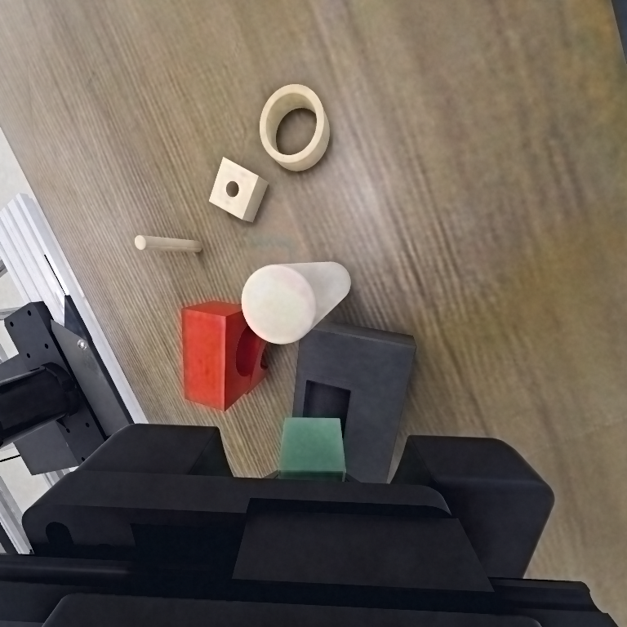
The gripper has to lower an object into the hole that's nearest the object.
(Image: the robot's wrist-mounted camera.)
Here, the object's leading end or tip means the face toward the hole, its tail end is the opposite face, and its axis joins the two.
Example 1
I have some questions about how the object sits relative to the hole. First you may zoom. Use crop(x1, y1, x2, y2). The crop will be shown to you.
crop(250, 340, 470, 560)
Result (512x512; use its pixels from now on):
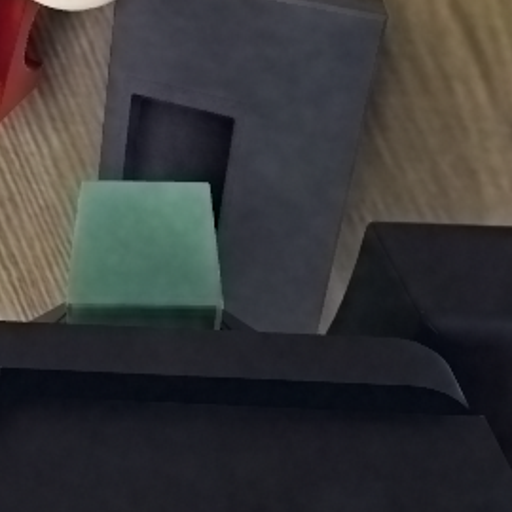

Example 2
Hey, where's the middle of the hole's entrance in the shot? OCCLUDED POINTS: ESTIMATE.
[170, 196]

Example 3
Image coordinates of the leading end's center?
[142, 263]

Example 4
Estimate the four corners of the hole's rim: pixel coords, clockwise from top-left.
[131, 92], [235, 117], [206, 294], [112, 264]

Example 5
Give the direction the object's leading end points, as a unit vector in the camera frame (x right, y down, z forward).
[0.00, -0.45, 0.89]

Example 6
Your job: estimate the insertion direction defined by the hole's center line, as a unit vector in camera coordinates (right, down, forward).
[0.27, -0.21, 0.94]

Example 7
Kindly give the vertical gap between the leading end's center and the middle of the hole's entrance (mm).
28.9 mm

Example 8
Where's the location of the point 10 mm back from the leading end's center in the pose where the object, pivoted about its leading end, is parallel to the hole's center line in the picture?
[131, 294]

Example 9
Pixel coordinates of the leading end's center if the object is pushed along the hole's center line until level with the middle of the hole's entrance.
[169, 191]

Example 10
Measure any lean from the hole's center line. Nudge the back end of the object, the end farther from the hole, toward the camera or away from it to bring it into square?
Toward the camera

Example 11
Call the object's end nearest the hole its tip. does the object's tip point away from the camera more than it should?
no

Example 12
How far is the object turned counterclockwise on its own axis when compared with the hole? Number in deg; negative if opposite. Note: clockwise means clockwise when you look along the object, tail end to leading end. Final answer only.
3.0

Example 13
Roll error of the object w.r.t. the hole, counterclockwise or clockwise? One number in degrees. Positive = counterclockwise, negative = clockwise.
3.0

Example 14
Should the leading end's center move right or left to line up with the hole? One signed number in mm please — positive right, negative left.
0.5

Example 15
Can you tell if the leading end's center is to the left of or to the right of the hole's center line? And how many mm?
left, 0.5 mm

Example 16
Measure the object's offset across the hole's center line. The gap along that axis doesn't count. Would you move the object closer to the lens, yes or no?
No

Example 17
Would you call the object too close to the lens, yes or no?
Yes

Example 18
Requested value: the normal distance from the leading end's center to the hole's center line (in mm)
1.5 mm

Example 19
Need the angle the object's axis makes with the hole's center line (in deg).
20.9°
